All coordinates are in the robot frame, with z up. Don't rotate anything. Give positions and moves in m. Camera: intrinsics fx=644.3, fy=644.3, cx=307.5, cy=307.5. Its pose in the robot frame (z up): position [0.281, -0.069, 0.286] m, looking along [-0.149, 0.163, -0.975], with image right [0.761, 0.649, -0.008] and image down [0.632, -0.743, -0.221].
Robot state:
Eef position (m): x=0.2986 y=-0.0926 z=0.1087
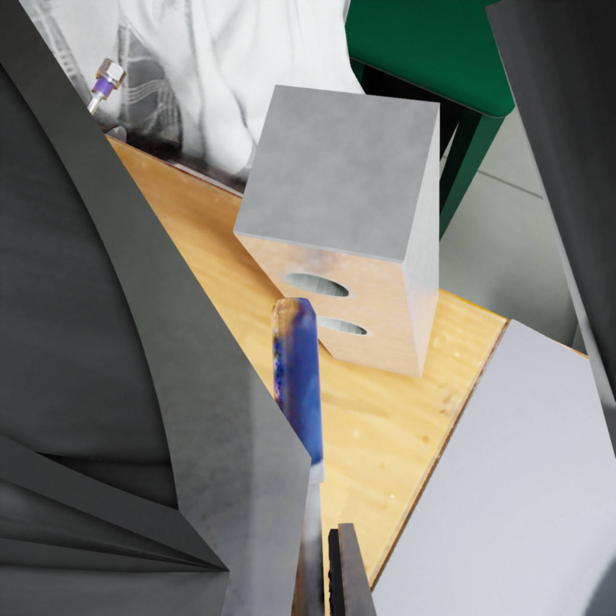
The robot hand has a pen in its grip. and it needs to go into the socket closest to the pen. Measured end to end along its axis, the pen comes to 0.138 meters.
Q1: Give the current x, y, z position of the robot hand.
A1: x=0.2986 y=-0.0926 z=0.1087
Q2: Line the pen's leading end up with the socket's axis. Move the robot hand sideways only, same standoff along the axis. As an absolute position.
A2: x=0.3031 y=-0.0903 z=0.1088
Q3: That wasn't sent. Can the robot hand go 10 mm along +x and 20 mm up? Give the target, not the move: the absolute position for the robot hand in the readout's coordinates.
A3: x=0.3086 y=-0.0926 z=0.1287
